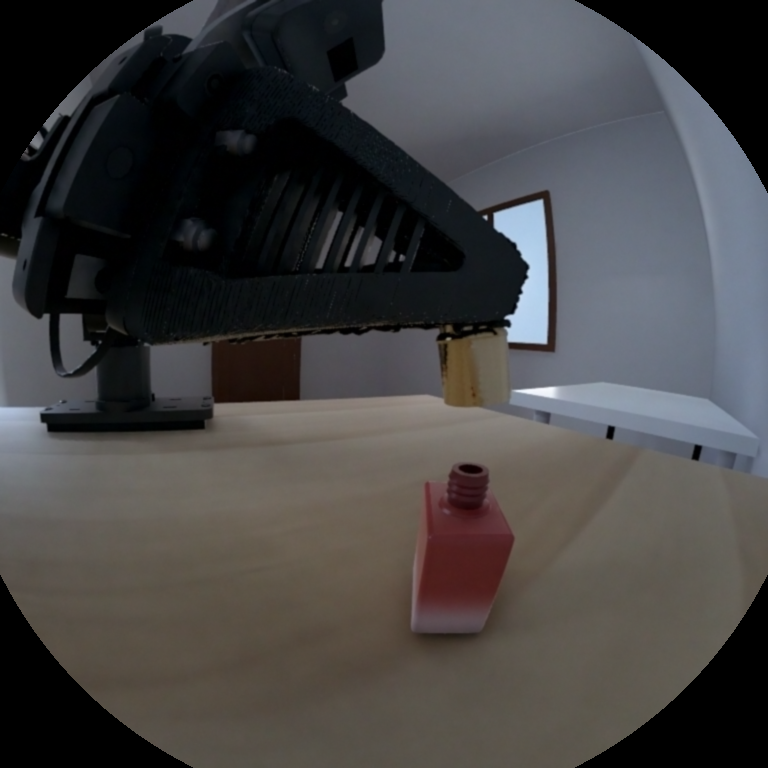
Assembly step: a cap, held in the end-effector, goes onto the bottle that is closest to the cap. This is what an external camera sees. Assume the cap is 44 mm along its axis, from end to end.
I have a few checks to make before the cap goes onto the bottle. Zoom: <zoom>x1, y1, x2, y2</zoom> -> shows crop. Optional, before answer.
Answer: <zoom>360, 300, 560, 500</zoom>
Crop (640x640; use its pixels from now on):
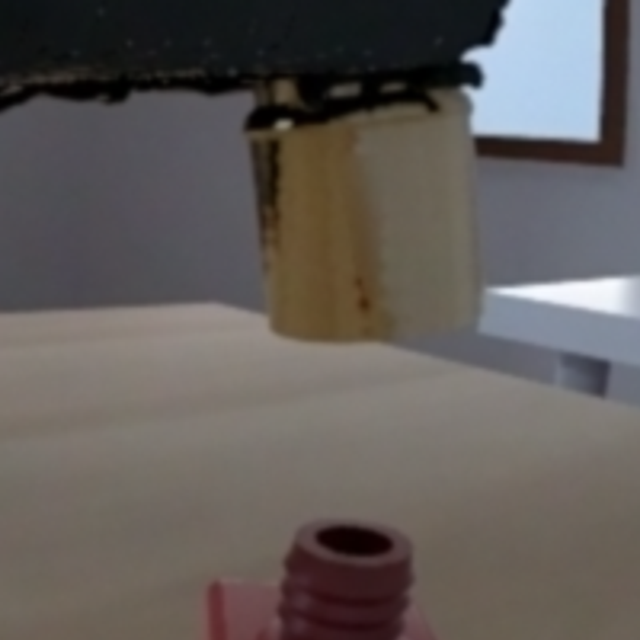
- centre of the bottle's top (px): (353, 540)
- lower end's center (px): (377, 315)
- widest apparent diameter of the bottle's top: 122 px
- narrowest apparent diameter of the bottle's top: 46 px
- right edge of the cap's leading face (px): (486, 306)
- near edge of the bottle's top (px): (350, 565)
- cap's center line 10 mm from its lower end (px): (365, 187)
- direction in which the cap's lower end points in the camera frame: [0.14, 0.98, 0.14]
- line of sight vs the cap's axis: 77°
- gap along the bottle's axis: 19 mm
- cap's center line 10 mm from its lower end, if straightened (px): (388, 186)
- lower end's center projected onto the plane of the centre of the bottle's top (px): (349, 539)

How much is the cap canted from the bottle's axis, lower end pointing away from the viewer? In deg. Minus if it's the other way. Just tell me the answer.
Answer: 4

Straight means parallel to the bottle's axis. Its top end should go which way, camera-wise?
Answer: Away from the camera.

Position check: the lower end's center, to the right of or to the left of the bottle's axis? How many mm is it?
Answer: 0 mm

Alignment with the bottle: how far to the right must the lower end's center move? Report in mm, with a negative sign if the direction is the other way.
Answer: 0

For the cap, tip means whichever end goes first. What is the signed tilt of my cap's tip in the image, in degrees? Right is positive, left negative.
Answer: 10°

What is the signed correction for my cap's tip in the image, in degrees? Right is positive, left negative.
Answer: -10°
